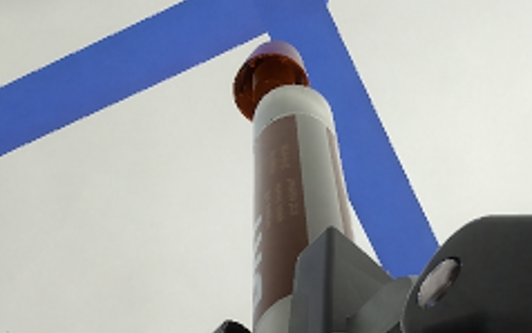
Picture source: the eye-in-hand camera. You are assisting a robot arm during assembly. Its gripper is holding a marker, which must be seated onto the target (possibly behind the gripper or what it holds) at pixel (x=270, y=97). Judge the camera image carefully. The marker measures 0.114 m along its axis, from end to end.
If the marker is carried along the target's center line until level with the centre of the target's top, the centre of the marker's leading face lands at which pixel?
(295, 98)

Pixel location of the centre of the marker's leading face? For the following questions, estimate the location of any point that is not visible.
(293, 121)

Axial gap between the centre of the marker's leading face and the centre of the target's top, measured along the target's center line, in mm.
17.2 mm

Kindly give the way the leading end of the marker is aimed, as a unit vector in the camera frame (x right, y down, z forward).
[-0.04, -0.29, 0.96]

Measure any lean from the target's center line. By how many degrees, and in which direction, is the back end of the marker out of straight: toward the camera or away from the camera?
4°, away from the camera

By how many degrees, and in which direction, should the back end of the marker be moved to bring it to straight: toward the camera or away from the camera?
4°, toward the camera

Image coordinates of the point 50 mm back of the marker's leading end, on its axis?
(303, 233)

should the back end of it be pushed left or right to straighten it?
left

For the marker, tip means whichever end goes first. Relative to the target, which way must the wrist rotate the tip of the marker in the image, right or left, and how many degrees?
Right, 4 degrees

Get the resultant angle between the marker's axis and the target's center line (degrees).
6°
